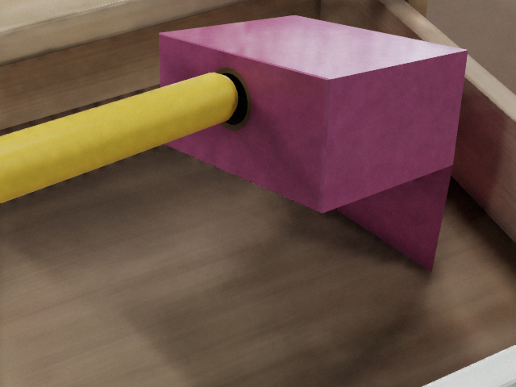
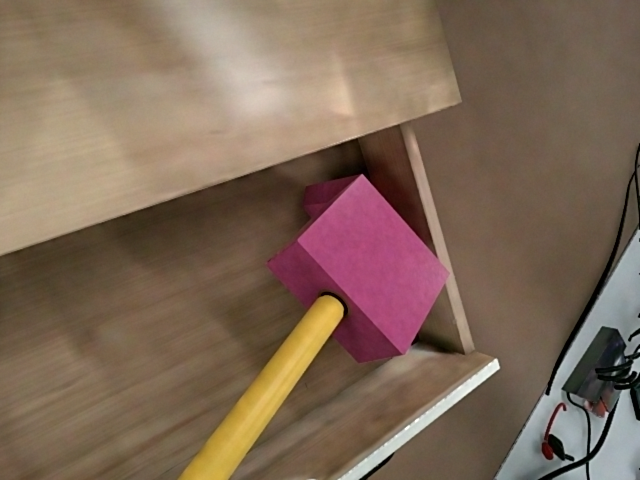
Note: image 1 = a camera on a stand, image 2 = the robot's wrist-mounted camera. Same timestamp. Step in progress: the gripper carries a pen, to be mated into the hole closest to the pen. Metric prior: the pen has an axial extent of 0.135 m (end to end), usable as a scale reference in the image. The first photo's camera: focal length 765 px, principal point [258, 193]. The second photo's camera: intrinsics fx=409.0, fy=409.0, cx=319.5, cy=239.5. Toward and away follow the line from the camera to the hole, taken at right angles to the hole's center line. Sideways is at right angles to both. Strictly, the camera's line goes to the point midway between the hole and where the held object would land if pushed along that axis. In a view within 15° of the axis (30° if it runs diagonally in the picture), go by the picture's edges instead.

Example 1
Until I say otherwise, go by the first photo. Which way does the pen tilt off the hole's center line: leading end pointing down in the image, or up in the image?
Up
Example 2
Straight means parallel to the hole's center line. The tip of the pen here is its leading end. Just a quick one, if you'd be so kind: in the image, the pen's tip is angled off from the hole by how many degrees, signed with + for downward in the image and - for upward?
-5°
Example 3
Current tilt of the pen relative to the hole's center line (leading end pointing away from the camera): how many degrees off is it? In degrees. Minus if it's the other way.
+1
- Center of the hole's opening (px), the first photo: [229, 99]
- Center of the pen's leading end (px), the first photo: [224, 94]
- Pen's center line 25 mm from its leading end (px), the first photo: [157, 117]
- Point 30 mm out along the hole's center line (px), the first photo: [144, 117]
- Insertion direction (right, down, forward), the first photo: [0.74, -0.24, 0.63]
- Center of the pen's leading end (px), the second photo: [333, 303]
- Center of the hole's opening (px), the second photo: [334, 303]
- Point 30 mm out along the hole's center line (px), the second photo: [298, 349]
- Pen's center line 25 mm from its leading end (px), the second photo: [303, 344]
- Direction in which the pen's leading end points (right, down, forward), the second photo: [0.55, -0.65, 0.53]
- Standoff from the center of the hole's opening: 1.2 mm
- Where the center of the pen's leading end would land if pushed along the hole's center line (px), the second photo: [334, 301]
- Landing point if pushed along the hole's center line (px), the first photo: [228, 93]
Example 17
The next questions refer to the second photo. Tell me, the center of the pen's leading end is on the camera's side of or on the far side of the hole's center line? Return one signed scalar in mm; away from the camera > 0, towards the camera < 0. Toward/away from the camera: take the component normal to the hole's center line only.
-1.8
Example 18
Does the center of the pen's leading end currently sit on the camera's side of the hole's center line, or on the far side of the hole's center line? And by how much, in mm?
1.8 mm to the camera's side
